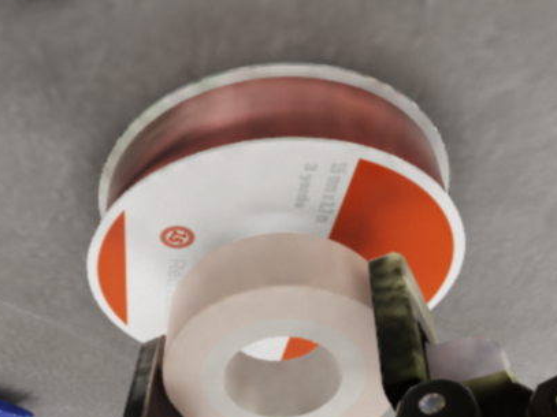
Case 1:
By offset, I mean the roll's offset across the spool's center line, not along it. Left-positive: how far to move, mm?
1 mm
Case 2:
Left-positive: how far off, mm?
-1 mm
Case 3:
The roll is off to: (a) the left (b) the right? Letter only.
b
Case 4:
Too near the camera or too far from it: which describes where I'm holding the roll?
Too near the camera.
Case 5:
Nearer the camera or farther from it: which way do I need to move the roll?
Farther from it.
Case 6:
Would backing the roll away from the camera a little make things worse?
No
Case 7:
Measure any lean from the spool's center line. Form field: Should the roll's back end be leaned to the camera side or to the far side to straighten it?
The back end should be leaned 17° to the far side.
